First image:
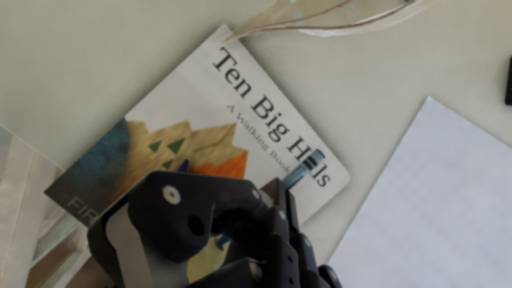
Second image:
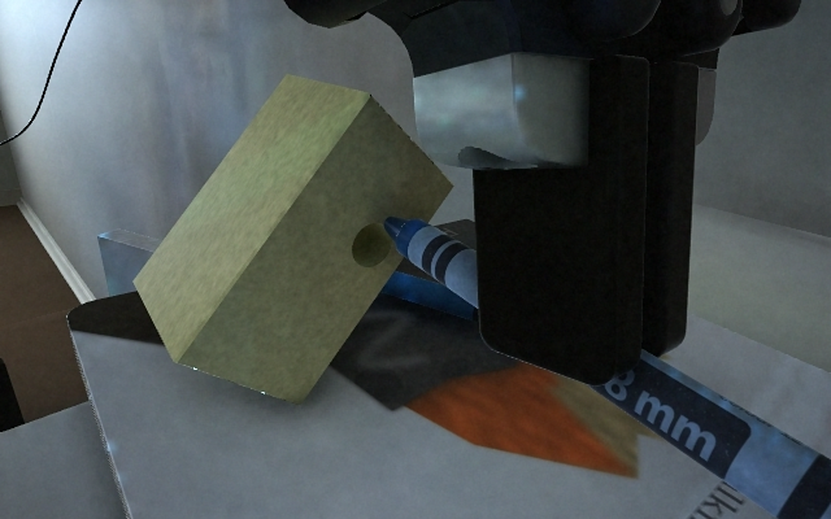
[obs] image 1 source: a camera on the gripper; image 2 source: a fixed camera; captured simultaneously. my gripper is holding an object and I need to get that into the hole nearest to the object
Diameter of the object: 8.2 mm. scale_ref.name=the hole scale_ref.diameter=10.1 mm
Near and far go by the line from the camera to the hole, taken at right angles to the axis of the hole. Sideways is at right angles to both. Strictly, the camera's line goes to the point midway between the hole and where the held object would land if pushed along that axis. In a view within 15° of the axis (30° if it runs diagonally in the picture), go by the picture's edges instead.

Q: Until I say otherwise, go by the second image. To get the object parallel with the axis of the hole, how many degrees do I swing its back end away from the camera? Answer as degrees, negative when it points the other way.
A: -2
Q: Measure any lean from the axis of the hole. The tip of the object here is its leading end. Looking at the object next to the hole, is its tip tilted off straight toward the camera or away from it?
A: Its tip is tilted off toward the camera.
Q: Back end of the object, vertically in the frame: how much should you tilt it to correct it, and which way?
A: 3°, up
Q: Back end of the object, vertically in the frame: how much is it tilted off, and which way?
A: 3°, down
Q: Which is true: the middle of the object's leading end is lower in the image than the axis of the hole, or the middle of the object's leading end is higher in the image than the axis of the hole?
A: higher
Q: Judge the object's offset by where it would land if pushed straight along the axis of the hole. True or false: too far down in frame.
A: False
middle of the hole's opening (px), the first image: (218, 244)
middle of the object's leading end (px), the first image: (217, 245)
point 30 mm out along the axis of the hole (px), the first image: (252, 216)
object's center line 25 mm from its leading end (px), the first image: (246, 219)
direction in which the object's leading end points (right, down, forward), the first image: [-0.75, 0.66, -0.02]
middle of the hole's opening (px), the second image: (372, 245)
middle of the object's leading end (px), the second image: (387, 221)
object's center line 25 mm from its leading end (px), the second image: (467, 272)
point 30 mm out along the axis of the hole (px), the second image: (466, 304)
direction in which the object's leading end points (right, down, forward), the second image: [-0.60, -0.41, 0.69]
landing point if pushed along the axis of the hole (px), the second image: (383, 219)
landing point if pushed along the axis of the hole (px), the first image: (215, 246)
